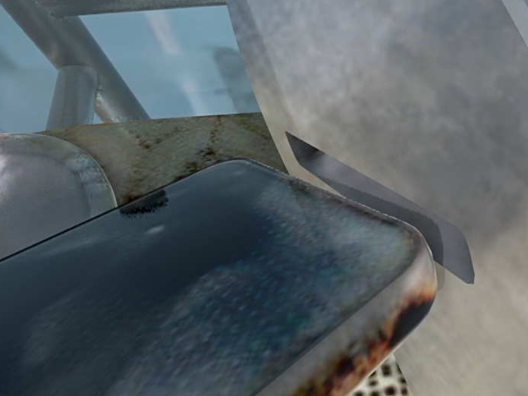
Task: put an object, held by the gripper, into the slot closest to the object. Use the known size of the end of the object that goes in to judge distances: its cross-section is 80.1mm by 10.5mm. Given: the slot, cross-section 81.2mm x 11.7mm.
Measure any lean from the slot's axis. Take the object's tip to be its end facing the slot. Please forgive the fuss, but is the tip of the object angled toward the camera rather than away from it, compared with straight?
No
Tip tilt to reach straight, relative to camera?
10.4° toward the camera.
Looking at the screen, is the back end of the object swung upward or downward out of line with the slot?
downward
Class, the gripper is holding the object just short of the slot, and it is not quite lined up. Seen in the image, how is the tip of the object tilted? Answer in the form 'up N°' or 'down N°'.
up 2.5°
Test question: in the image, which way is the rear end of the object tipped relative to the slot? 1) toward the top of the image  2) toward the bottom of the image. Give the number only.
2
